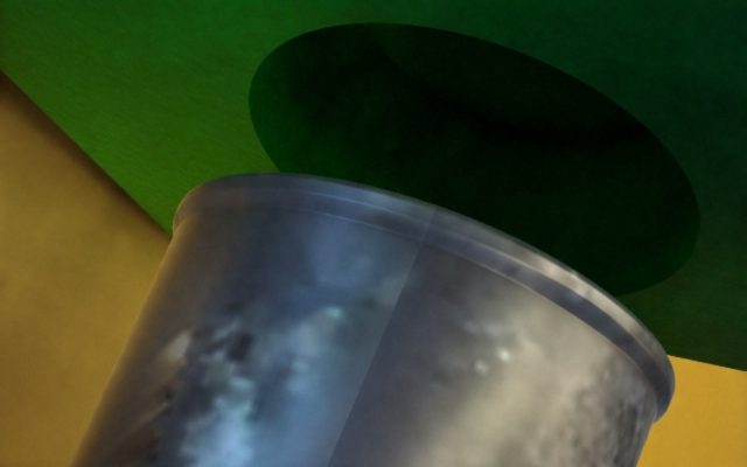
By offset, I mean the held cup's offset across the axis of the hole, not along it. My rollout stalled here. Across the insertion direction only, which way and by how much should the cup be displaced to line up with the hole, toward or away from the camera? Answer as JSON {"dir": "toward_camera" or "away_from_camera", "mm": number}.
{"dir": "away_from_camera", "mm": 5.8}
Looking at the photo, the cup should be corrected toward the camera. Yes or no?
No
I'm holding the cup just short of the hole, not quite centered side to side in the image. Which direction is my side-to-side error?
Rightward.
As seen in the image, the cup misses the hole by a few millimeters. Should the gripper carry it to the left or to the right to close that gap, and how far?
To the left, 0.9 mm
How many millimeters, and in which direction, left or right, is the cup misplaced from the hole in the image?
0.9 mm, right
